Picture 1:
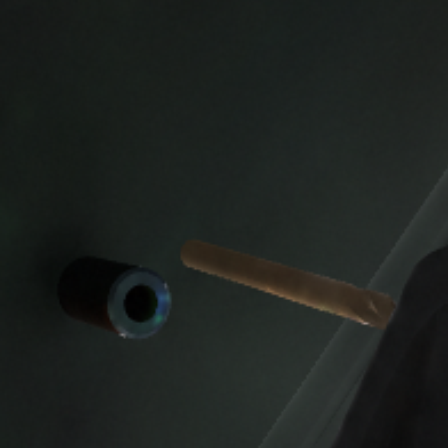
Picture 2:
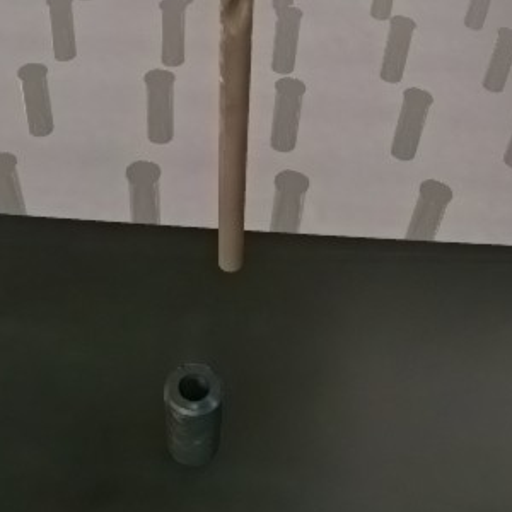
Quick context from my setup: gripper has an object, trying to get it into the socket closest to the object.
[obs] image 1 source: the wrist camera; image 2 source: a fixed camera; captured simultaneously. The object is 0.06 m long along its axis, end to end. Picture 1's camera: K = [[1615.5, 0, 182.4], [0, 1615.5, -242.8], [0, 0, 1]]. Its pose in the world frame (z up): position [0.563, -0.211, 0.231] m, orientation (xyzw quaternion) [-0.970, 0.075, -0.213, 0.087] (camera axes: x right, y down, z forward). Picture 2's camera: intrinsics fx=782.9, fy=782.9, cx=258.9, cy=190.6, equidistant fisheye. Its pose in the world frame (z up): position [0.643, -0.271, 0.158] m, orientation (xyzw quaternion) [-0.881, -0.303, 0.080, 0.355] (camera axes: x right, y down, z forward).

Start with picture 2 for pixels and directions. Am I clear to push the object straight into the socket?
No. Tilt the object's rear end 2 deg right and 2 deg away from the camera, pivoting on its leading end. Move the object 3.1 mm left and 5.1 mm toward the camera. Then push it straight in.
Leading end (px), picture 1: [191, 252]
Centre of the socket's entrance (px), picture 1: [140, 303]
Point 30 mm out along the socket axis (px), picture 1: [286, 342]
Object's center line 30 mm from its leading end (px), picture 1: [367, 307]
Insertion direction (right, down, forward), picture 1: [-0.40, 0.20, 0.89]
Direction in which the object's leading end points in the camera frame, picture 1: [-0.40, 0.15, 0.90]
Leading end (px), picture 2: [230, 263]
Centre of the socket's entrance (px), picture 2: [193, 387]
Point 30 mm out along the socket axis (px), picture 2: [197, 202]
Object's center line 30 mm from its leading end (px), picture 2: [235, 3]
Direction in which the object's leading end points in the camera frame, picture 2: [-0.04, 0.65, 0.76]
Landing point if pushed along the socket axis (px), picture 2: [224, 348]
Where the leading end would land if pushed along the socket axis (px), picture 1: [124, 240]

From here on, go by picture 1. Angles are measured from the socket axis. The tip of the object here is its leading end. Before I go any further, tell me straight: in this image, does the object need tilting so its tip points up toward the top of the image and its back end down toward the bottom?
No

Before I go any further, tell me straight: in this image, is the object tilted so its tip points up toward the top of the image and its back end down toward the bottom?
Yes
